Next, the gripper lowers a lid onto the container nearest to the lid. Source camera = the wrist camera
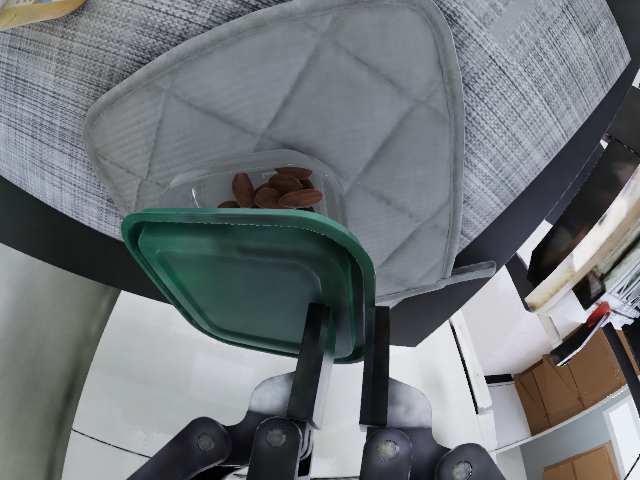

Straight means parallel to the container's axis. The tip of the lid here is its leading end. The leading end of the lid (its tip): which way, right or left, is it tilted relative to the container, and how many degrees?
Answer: Right, 12°

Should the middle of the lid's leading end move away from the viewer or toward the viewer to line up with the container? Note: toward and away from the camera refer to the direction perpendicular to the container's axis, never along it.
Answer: Away

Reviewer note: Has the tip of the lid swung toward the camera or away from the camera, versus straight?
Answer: The tip has swung 8° toward the camera.

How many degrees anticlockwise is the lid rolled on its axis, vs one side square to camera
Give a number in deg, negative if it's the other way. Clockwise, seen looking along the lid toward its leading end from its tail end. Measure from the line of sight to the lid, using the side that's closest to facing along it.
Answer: 29
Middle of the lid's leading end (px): x=253, y=294
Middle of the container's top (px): x=259, y=253
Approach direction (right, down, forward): [-0.03, -0.67, 0.75]
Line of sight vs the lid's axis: 62 deg
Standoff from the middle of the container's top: 31 mm
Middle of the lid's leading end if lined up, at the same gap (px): x=250, y=306
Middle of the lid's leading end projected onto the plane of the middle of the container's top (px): x=262, y=240
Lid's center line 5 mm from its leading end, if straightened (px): x=252, y=305
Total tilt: 14 deg
